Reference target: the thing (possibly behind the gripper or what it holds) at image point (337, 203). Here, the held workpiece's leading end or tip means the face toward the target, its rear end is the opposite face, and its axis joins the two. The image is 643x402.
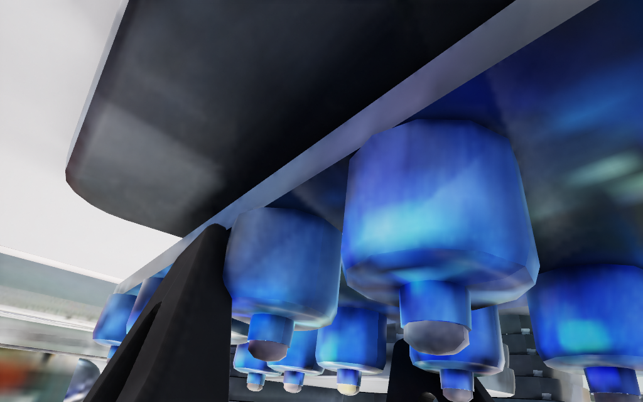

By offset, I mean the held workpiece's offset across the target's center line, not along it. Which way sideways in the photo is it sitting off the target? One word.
right

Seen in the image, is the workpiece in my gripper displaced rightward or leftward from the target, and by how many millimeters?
Rightward, 0.6 mm

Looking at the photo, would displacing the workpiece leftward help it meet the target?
Yes

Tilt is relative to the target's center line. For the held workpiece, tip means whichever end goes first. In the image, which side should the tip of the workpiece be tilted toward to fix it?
Left

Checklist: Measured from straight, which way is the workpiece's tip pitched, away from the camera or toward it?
The tip is pitched 1.7° away from the camera.

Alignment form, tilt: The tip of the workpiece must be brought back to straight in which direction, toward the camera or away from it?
The tip must be brought back 1.7° toward the camera.
